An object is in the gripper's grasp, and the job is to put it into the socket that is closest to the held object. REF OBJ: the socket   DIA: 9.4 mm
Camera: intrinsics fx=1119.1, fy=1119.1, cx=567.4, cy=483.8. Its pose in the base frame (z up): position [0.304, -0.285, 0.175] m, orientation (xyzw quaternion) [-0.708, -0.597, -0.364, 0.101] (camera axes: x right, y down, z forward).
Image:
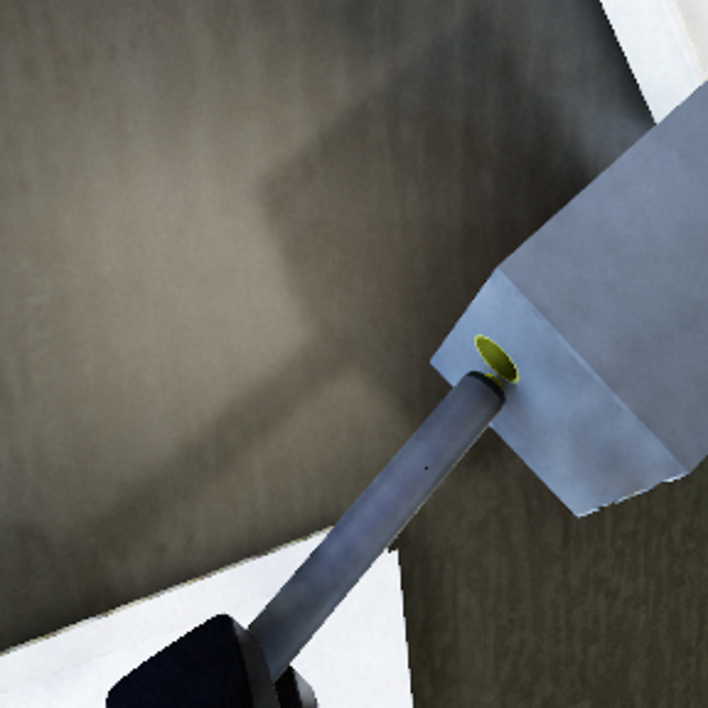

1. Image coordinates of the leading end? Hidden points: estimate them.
(494, 378)
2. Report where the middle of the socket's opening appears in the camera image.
(496, 359)
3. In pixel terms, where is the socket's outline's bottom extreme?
(516, 379)
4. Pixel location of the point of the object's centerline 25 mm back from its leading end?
(402, 487)
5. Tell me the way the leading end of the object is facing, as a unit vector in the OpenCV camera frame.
[0.56, -0.73, 0.39]
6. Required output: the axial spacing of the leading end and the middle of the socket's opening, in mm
1.8
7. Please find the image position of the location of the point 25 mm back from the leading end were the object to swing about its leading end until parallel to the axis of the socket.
(387, 479)
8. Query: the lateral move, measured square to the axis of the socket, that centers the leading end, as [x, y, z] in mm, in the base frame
[-2.8, -1.5, 0.9]
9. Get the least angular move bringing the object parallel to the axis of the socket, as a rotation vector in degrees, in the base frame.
[7, 4, -2]
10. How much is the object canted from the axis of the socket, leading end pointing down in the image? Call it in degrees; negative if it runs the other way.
-6
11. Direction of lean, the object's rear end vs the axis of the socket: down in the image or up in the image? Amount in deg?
6 degrees down
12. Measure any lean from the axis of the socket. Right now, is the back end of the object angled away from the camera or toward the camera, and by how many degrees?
Toward the camera, 5 degrees
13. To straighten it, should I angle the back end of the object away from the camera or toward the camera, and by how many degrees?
Away from the camera, 5 degrees
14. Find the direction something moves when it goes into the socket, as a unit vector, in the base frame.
[-0.48, 0.88, 0.00]
